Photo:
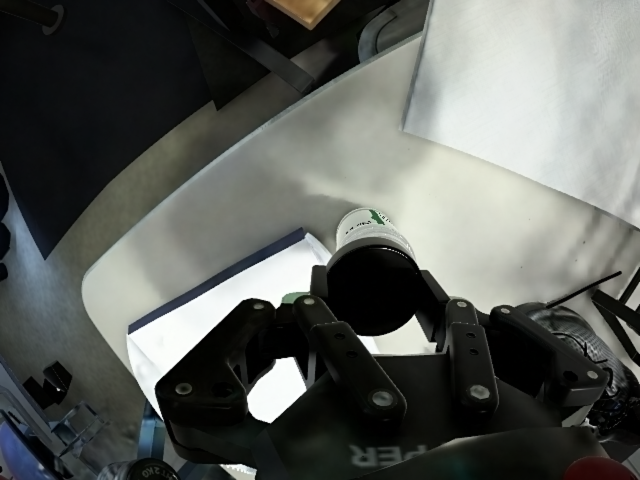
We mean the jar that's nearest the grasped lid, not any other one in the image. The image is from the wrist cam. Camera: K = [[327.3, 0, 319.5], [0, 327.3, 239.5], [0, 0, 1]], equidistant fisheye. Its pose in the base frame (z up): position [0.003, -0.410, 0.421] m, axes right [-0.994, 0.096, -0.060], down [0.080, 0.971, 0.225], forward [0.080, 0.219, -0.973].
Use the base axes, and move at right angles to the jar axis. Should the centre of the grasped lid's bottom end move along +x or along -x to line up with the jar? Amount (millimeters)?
5.1 mm -x

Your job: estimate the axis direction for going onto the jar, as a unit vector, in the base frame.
[0.00, 0.00, -1.00]

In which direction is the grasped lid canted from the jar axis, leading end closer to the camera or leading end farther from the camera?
Closer

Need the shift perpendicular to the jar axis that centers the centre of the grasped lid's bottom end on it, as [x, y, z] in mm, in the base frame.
[-5.1, -0.6, 0.0]
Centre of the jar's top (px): (378, 275)
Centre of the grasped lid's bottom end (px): (370, 283)
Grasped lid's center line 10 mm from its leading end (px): (373, 291)
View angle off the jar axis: 20°
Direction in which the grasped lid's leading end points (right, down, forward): [0.02, -0.29, 0.96]
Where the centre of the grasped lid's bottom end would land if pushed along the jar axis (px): (369, 277)
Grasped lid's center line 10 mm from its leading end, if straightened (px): (372, 290)
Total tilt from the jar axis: 5°
